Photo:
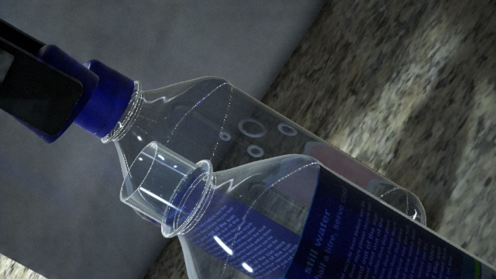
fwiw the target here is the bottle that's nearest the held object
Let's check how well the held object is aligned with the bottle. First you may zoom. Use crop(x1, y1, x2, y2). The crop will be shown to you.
crop(0, 30, 220, 250)
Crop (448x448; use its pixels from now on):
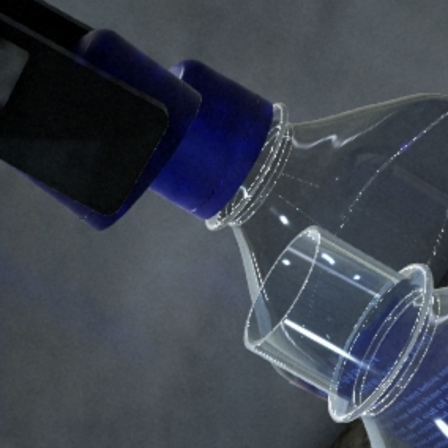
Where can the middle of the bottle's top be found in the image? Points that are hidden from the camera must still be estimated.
(282, 287)
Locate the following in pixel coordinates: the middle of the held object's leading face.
(149, 162)
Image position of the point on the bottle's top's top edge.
(318, 225)
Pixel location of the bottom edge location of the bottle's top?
(247, 349)
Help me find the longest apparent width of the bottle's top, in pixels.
143
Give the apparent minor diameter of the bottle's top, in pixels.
40
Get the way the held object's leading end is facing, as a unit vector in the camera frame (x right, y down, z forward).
[0.77, 0.59, 0.26]
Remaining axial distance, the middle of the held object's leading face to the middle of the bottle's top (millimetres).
30.5 mm
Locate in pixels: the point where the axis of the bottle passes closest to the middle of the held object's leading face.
(137, 204)
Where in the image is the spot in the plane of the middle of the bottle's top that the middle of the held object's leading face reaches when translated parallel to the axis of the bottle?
(292, 245)
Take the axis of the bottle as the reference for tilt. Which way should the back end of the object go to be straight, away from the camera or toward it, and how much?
Toward the camera, 3 degrees.
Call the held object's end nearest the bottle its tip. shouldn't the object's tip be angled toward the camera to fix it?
no
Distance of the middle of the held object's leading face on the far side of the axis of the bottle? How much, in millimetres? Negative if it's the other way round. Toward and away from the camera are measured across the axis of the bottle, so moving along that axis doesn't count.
8.0
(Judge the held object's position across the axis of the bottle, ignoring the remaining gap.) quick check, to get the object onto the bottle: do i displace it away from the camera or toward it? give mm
toward the camera, 8.0 mm
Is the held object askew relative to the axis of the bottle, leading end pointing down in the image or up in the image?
down
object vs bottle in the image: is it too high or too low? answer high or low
high
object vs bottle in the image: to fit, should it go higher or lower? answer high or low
low
